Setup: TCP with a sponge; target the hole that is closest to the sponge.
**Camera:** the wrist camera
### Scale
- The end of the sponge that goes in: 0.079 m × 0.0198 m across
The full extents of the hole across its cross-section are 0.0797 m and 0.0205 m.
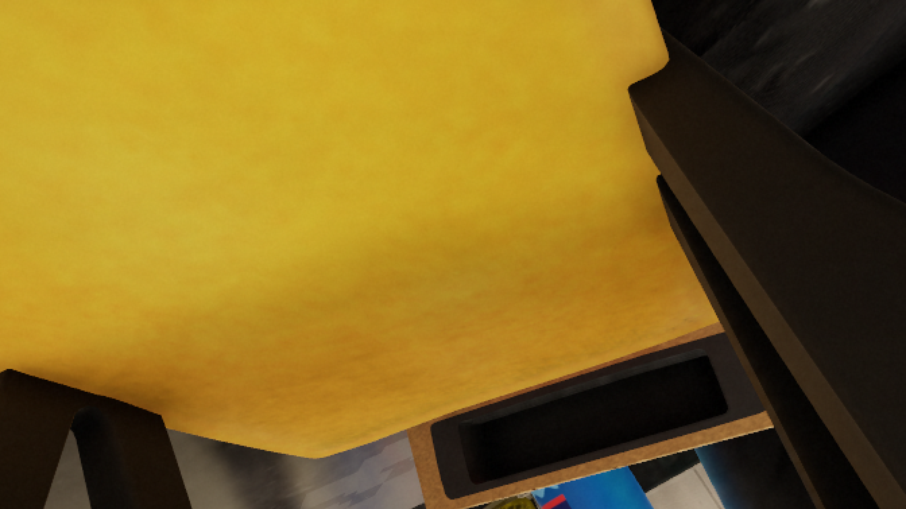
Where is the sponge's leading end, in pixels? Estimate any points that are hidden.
[495, 346]
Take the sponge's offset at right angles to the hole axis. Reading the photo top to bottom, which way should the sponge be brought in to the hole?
Toward the bottom
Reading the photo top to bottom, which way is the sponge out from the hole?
Toward the top
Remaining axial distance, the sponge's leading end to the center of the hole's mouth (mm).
Can't tell exactly when looking along the axis: roughly 88 to 113 mm. A look from the side would settle it.
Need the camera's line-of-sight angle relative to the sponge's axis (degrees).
26.4
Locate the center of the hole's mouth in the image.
[581, 418]
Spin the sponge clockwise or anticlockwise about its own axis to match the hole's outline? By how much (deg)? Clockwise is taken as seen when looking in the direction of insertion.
1.2° clockwise
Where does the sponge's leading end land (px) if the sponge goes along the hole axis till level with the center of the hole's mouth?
[609, 382]
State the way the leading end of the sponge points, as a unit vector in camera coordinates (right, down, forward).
[0.48, 0.32, 0.82]
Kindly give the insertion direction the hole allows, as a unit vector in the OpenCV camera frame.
[0.44, 0.17, 0.88]
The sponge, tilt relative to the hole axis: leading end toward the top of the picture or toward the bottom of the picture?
Down
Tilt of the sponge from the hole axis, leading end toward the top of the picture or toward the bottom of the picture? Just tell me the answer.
Down
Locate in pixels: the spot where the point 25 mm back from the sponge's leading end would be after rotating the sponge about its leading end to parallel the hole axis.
[439, 328]
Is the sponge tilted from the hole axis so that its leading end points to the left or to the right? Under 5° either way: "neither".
neither
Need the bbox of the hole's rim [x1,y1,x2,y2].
[454, 344, 731, 485]
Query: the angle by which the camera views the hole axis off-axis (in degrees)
12.4
